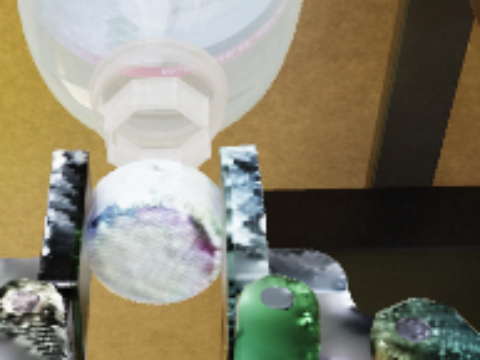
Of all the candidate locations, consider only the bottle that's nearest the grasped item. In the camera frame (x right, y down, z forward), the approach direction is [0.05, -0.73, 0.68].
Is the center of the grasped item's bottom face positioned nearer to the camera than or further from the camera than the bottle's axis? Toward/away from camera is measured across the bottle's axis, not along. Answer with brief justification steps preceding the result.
Leading end at (156, 217), bottle at (157, 143)
Gap along the axis ≈ 14.2 mm
Pushed straight on, it lands at (156, 165)
Its miss has a component of 22.5 px further from the camera
Scale that way ≈ 3.75 px/mm
Offset = 22.5 / 3.75 = 6.0 mm
Answer: further
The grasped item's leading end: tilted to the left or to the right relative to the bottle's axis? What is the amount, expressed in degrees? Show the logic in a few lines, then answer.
Leading end at (156, 217)
10 mm back along its center line: (155, 251)
If it were straight, that would be at (156, 257)
The difference has a component of 0.6 px to the left
At about 5.53 px/mm, that's 0.6 / 5.53 = 0.1 mm
Its tail end leans asin(0.1 / 10) = 1° that way, so its leading end points to the right
Answer: right, 1 degree
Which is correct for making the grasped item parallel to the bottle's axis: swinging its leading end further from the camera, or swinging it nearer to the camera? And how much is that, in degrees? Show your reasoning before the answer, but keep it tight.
If it were straight, the grasped item would be seen about 46° from end-on
It's seen about 37° from end-on
Its tail end leans 46 - 37 = 9° nearer to the camera, so its leading end points further from the camera
Answer: nearer, 9 degrees
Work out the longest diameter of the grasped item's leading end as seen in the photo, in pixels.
143 px
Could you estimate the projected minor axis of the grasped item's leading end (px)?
113 px
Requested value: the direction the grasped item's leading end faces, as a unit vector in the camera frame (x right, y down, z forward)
[0.07, -0.60, 0.79]
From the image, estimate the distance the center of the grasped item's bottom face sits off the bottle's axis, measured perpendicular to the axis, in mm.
6.0 mm
